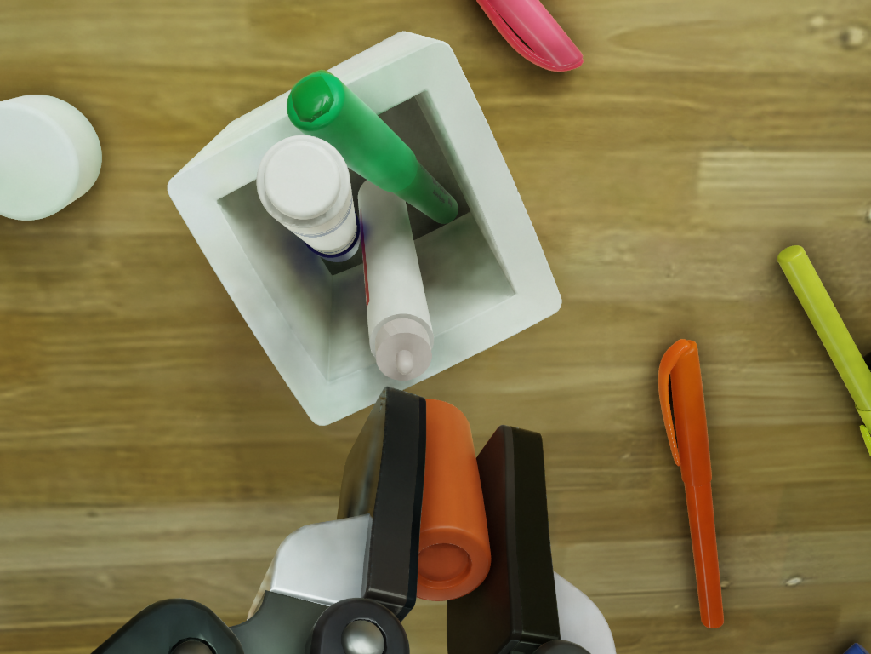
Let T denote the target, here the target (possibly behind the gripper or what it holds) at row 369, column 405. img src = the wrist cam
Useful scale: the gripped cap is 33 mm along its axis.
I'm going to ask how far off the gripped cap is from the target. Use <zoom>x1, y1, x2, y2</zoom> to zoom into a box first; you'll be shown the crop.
<zoom>320, 280, 550, 510</zoom>
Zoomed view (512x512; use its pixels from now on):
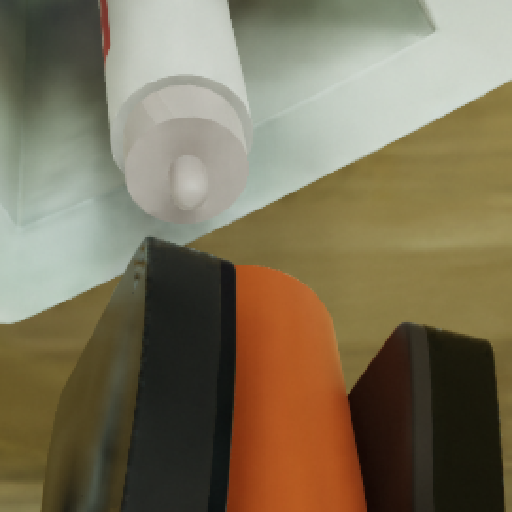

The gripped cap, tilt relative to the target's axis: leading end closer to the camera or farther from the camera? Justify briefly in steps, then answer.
Leading end at (238, 345)
10 mm back along its center line: (247, 421)
If it were straight, that would be at (250, 409)
The difference has a component of 11.3 px farther from the camera
At about 11.26 px/mm, that's 11.3 / 11.26 = 1.0 mm
Its rear end leans asin(1.0 / 10) = 6° that way, so its leading end points closer to the camera
Answer: closer

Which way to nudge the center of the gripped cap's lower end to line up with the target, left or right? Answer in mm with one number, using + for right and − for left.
-2.0

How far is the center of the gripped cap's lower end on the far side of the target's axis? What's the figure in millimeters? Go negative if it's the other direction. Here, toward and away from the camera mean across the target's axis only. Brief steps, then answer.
Leading end at (238, 345), target at (190, 198)
Gap along the axis ≈ 23.6 mm
Pushed straight on, it lands at (216, 222)
Its miss has a component of 28.7 px farther from the camera
Scale that way ≈ 9.68 px/mm
Offset = 28.7 / 9.68 = 3.0 mm
Answer: 3.0

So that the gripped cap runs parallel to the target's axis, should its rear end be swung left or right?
right

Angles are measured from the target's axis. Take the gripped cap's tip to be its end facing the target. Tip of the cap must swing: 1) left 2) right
1
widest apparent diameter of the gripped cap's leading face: 193 px
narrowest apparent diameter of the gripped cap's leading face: 159 px
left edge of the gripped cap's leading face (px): (143, 360)
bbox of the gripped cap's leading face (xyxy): [142, 263, 334, 423]
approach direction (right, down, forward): [-0.10, -0.36, 0.93]
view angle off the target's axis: 25 deg
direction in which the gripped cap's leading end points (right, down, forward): [-0.07, -0.46, 0.88]
